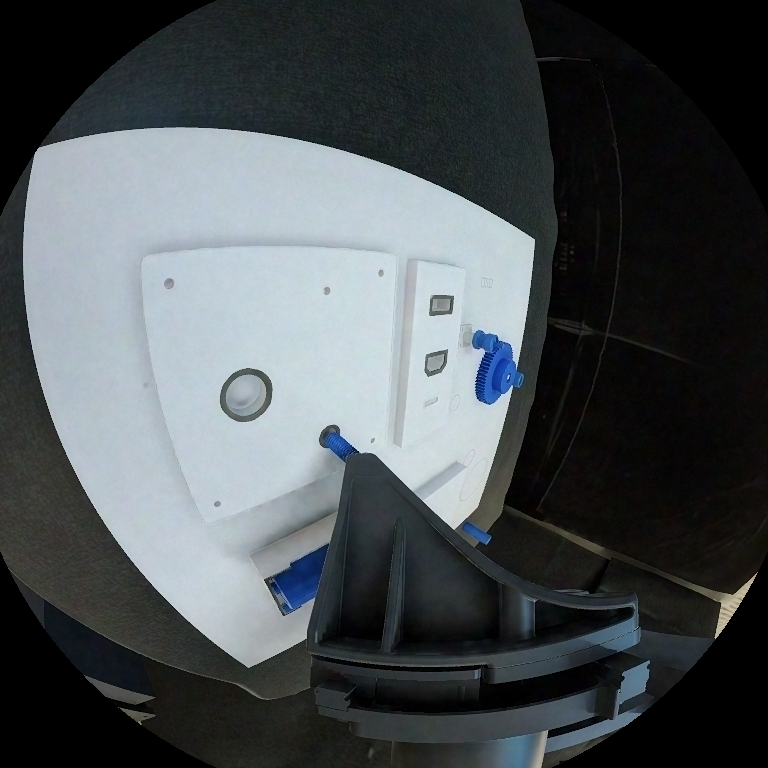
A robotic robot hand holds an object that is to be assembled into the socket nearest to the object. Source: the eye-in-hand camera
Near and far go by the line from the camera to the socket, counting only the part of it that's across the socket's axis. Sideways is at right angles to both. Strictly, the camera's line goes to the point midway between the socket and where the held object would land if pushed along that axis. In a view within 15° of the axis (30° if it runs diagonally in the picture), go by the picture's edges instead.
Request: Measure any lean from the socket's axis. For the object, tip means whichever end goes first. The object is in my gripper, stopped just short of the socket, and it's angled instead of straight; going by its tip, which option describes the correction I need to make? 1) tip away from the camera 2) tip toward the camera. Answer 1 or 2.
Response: 1
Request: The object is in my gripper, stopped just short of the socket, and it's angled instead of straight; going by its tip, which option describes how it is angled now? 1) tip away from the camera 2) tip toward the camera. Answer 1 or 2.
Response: 2
